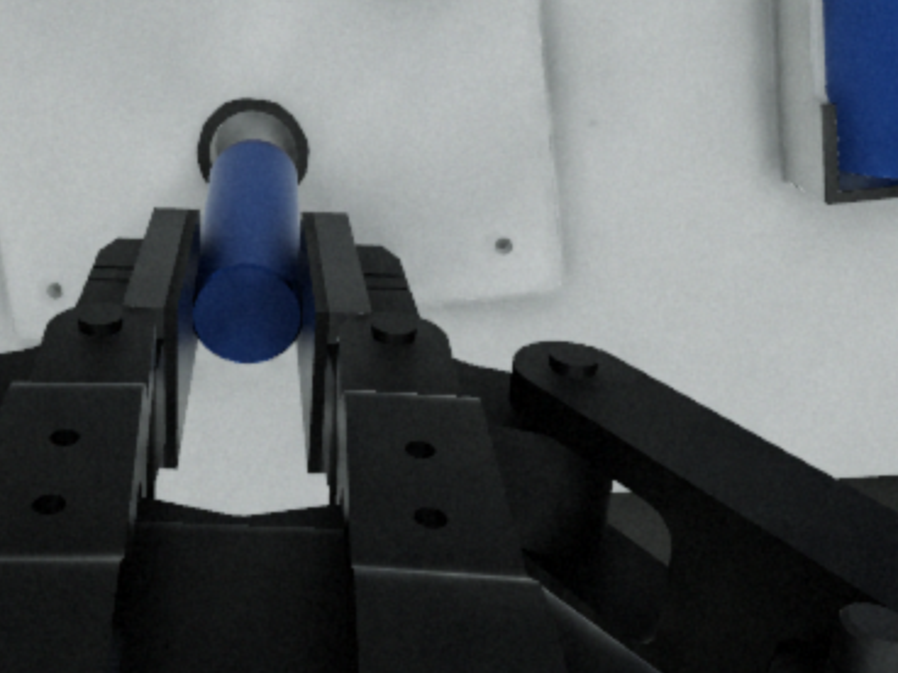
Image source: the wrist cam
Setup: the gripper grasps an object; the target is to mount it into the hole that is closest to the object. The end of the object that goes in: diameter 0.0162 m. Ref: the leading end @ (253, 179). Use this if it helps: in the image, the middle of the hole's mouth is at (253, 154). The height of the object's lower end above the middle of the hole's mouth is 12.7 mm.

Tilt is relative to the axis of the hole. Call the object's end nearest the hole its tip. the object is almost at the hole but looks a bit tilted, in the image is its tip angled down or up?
its tip is angled up.

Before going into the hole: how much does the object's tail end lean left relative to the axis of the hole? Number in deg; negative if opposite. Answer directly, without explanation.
-5

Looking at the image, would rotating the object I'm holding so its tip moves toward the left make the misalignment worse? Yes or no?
Yes

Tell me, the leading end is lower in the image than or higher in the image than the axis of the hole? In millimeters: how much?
lower, 2 mm
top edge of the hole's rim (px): (253, 110)
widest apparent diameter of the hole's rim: 88 px
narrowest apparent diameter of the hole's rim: 85 px
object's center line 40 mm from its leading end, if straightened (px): (222, 233)
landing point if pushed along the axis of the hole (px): (261, 166)
